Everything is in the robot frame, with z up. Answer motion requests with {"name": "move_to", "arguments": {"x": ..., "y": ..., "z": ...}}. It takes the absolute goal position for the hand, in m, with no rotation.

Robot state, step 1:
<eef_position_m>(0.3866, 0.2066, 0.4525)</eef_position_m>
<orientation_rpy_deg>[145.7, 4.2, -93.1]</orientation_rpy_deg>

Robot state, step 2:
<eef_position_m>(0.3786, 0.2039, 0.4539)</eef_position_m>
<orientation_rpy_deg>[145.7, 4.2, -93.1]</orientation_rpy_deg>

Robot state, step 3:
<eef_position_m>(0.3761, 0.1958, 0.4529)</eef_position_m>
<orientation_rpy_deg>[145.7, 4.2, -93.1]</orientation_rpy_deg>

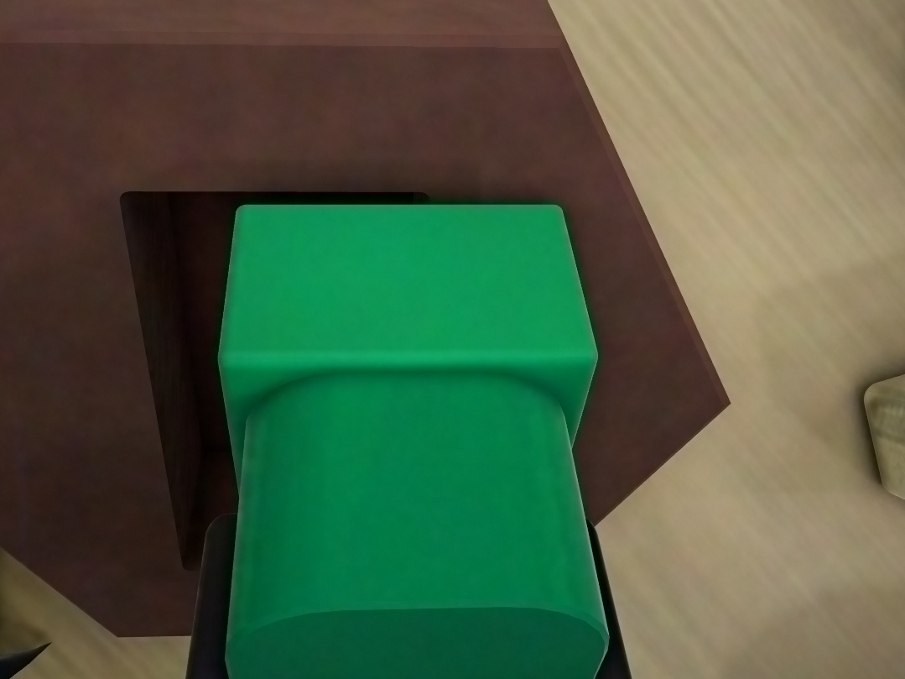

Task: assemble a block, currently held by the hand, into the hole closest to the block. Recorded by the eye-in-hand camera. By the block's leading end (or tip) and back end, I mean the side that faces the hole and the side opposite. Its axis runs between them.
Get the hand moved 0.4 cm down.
{"name": "move_to", "arguments": {"x": 0.3761, "y": 0.1958, "z": 0.4489}}
